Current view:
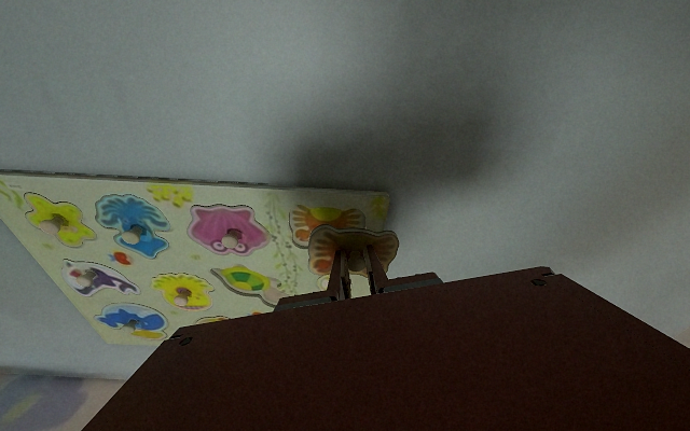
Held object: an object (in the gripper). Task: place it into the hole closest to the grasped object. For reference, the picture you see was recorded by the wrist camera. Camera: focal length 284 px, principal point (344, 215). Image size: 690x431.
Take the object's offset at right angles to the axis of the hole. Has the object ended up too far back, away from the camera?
No
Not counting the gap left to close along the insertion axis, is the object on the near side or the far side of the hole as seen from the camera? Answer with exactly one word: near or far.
near
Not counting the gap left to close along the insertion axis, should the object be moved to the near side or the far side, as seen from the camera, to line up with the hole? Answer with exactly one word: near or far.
far
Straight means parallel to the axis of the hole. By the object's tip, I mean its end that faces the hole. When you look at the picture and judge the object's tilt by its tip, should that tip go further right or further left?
The tip should go further right.
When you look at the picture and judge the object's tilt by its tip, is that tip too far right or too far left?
The tip is too far left.
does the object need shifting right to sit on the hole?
no
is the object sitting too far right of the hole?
yes
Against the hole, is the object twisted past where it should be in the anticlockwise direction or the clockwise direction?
clockwise
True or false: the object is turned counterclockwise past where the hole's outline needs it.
False
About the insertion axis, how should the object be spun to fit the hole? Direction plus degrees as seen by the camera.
CCW 6°
